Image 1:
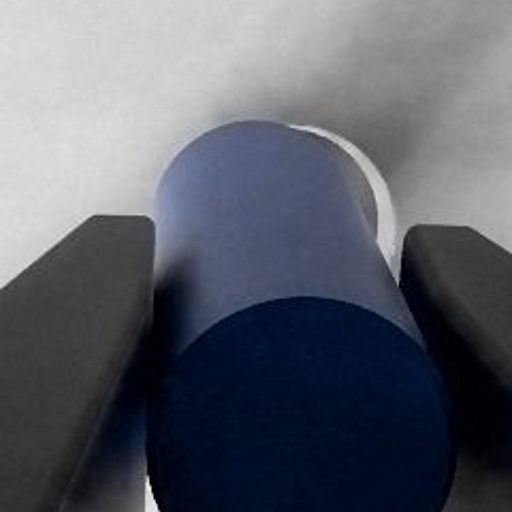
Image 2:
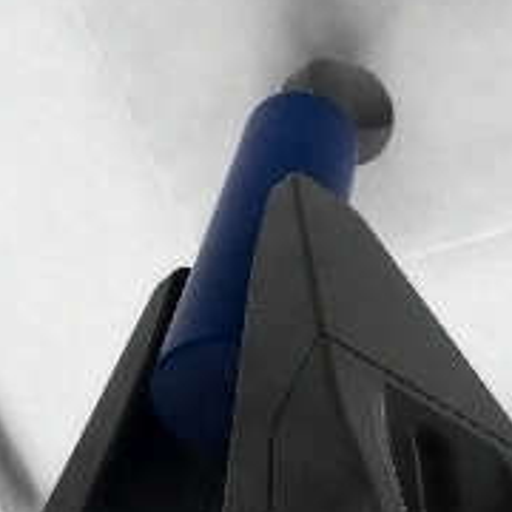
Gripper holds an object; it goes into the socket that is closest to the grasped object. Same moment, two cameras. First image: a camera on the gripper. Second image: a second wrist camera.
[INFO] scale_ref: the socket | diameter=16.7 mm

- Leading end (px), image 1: [253, 219]
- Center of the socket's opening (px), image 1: [292, 227]
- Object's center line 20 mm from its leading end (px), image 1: [268, 291]
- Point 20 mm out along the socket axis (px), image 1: [305, 238]
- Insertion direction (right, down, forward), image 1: [-0.01, 0.09, 1.00]
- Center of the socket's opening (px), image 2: [335, 113]
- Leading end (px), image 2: [301, 140]
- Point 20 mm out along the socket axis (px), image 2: [290, 173]
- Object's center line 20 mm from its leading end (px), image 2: [277, 226]
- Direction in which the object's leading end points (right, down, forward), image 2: [0.14, -0.43, 0.89]
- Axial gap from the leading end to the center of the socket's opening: 6.4 mm
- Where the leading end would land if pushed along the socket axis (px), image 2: [315, 122]
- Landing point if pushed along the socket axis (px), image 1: [251, 216]
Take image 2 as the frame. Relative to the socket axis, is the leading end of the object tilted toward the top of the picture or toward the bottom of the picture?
Up
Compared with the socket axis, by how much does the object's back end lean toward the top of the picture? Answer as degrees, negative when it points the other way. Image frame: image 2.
-7
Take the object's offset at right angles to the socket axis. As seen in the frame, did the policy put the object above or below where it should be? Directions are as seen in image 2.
Below
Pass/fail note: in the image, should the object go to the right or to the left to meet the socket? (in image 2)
To the right
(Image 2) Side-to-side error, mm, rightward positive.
-3.0 mm
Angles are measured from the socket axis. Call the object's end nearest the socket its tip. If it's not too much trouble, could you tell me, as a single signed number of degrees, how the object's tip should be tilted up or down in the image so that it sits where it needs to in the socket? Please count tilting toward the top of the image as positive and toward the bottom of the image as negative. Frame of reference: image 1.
-12°
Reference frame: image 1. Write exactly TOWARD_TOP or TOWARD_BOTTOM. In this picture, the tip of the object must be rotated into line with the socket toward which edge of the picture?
TOWARD_BOTTOM
